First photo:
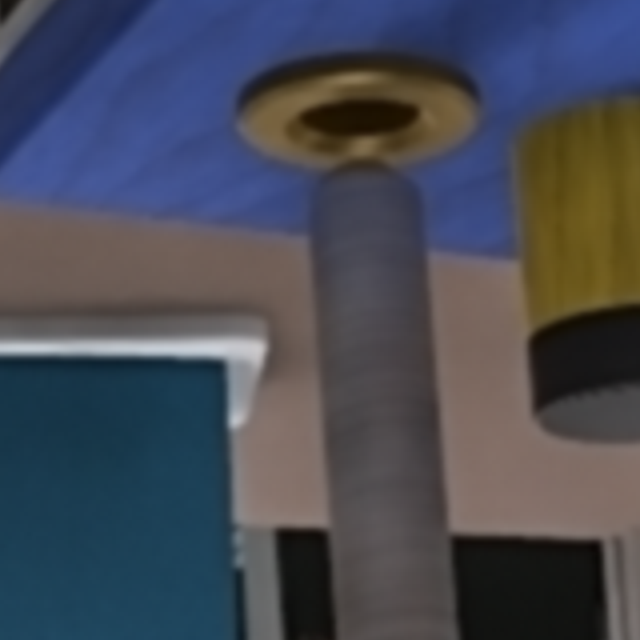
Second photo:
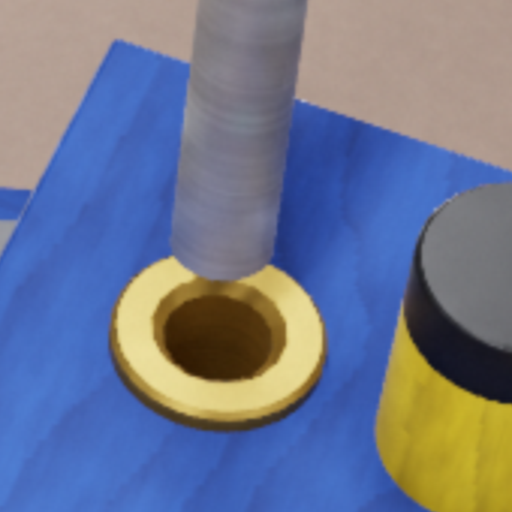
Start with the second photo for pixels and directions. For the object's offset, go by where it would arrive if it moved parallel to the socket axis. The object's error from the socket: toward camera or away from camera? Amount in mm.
Away from camera, 3.0 mm.
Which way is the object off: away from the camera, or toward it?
away
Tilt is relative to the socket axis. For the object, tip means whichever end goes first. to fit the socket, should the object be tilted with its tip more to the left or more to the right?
left
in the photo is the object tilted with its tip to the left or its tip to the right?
right
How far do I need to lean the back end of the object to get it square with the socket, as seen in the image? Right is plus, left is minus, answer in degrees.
1.8°
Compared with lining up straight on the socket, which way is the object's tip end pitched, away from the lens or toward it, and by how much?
Toward the lens, 7.0°
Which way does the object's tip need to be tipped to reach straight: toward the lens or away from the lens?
Away from the lens, by 7.0°.
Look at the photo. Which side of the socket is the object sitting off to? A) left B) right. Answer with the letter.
A
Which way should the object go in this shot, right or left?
It should go right.
